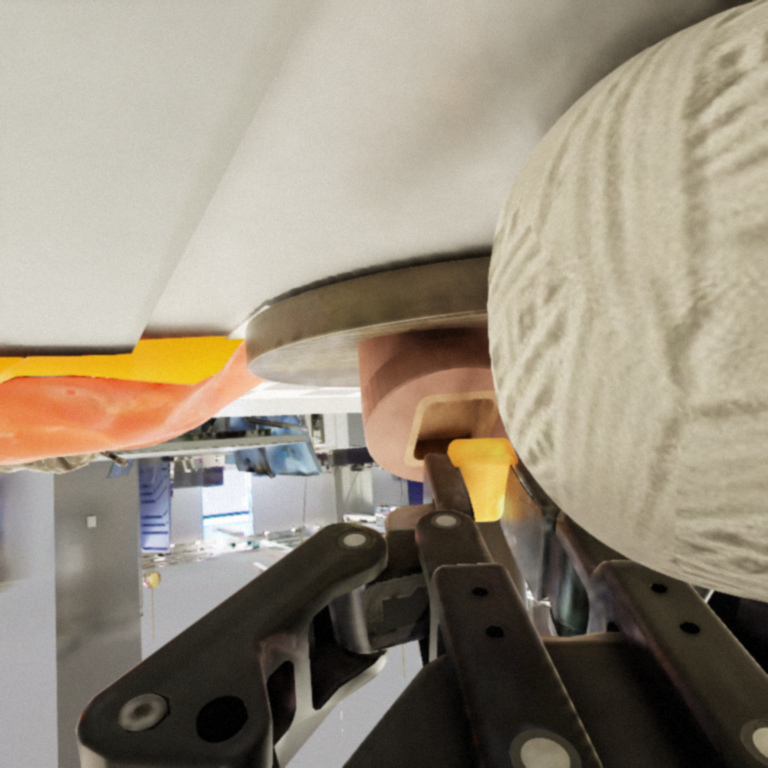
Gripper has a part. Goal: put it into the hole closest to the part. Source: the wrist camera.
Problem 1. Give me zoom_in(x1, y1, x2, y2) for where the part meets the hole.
zoom_in(360, 330, 570, 540)
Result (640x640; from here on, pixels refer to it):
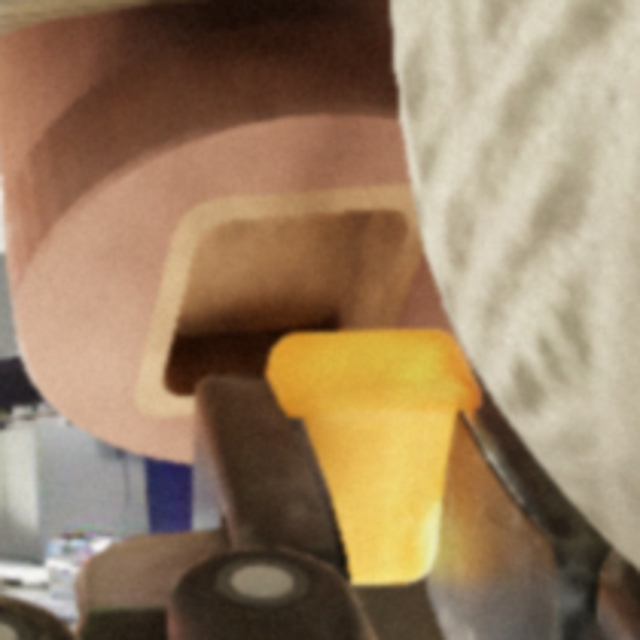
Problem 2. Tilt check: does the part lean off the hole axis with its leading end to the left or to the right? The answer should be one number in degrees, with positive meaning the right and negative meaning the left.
0.4
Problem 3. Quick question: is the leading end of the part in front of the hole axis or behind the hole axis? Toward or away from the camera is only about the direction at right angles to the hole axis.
behind
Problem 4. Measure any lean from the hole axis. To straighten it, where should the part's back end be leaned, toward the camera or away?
It should be leaned away from the camera.
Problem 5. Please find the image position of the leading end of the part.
(344, 417)
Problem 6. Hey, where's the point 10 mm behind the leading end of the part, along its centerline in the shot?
(363, 488)
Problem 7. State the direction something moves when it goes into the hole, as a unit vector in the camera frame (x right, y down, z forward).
[-0.12, -0.70, 0.71]
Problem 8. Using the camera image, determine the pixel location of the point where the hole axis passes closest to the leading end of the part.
(300, 376)
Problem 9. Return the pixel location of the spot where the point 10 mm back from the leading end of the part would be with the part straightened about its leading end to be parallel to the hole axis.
(370, 510)
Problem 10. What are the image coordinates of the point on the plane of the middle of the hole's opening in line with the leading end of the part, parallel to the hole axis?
(325, 348)
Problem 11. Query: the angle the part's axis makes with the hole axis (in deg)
16.5
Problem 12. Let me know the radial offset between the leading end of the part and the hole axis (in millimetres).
7.9
